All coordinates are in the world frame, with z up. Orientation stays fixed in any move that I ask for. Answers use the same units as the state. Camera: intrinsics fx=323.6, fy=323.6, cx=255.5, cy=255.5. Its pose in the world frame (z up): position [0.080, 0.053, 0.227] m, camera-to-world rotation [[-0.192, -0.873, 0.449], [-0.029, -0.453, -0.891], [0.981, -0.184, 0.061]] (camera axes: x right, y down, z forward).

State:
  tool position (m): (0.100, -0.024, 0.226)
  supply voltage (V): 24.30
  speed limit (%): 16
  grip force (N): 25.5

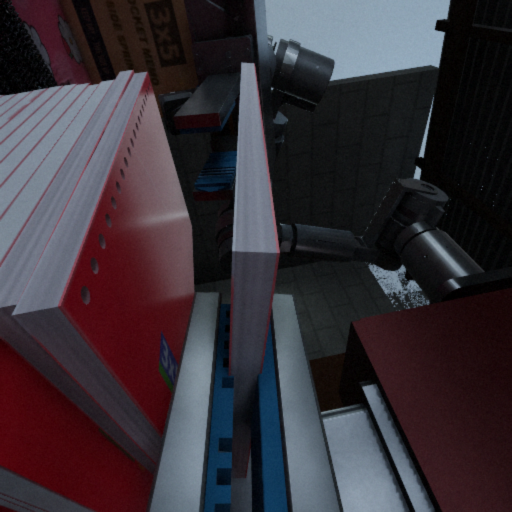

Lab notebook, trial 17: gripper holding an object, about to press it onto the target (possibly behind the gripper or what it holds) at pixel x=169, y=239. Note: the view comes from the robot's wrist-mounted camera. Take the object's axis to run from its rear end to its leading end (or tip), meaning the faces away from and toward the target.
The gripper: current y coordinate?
-0.024

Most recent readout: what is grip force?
25.5 N
